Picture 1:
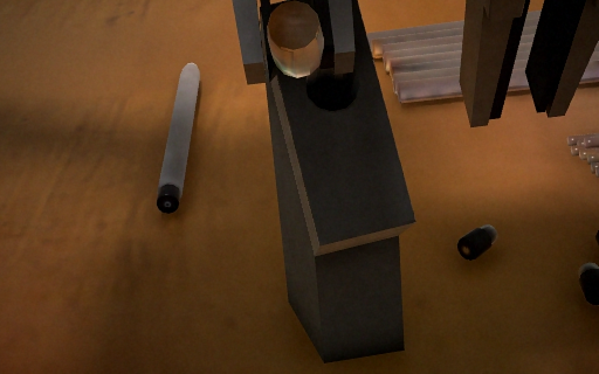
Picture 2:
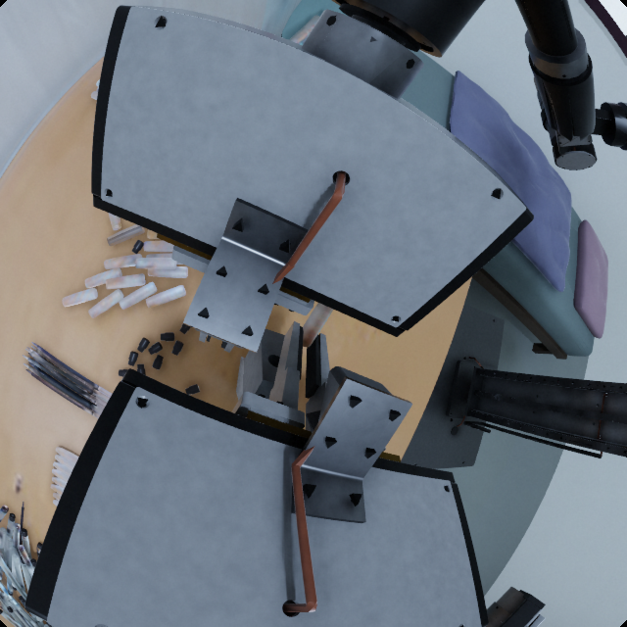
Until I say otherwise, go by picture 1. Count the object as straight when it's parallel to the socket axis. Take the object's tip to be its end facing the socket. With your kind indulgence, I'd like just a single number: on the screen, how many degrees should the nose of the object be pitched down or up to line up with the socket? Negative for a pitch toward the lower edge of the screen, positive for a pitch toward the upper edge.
-7°
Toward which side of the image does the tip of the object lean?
Right
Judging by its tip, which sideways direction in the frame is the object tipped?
Right
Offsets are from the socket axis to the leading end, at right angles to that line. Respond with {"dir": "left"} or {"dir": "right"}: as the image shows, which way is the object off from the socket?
{"dir": "left"}
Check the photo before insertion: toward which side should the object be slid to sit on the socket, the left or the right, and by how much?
The right, 8.4 mm
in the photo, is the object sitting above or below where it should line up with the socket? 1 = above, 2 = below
1
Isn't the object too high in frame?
Yes
